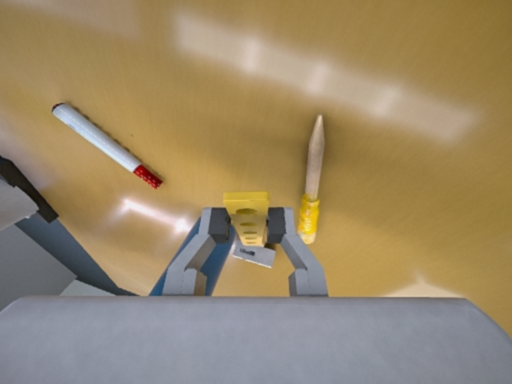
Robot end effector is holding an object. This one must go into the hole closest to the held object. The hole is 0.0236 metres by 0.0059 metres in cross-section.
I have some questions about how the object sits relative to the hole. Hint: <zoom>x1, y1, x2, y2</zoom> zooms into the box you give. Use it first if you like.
<zoom>200, 190, 300, 290</zoom>
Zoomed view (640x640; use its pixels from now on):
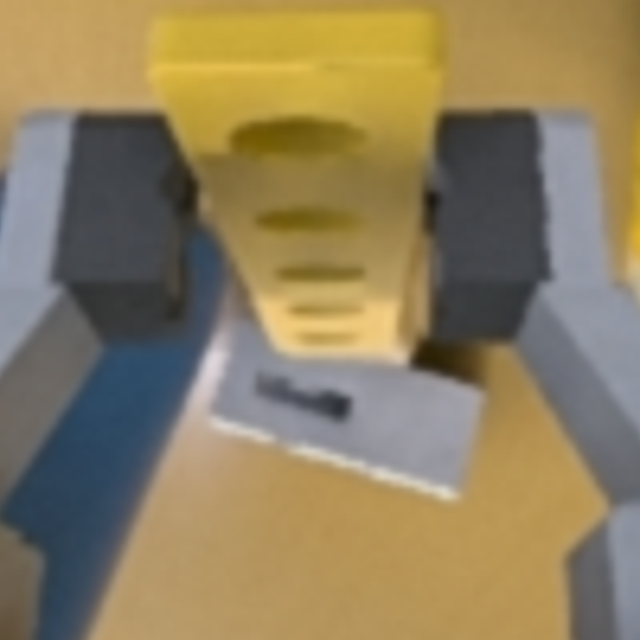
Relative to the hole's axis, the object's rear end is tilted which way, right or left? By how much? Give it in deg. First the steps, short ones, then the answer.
Leading end at (333, 338)
50 mm back along its center line: (329, 291)
If it were straight, that would be at (323, 285)
The difference has a component of 5.8 px right
At about 6.43 px/mm, that's 5.8 / 6.43 = 0.9 mm
Its rear end leans asin(0.9 / 50) = 1° that way, so its leading end points left
Answer: 1 degree right
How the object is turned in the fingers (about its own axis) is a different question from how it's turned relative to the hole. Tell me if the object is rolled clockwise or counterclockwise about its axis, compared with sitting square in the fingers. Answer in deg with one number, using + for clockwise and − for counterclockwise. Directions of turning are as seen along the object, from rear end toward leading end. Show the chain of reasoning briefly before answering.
Across its leading end, its midline runs from (276, 338) to (389, 338)
Square in the fingers, that would run from (276, 338) to (389, 338)
So it's rolled about 0°
Answer: 0
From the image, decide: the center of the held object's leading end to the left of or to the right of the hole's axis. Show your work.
Leading end at (333, 338), hole at (302, 395)
Gap along the axis ≈ 61.1 mm
Pushed straight in, it lands at (340, 380)
Its miss has a component of 37.6 px right
Scale that way ≈ 4.14 px/mm
Offset = 37.6 / 4.14 = 9.1 mm
Answer: right
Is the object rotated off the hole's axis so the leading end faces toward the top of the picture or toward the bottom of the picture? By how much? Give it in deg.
1 degree up
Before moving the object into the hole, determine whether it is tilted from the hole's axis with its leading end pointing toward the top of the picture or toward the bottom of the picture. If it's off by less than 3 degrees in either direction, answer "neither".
neither
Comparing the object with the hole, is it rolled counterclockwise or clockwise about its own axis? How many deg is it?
16 degrees counterclockwise
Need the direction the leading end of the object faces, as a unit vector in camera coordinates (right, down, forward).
[-0.01, 0.40, 0.92]
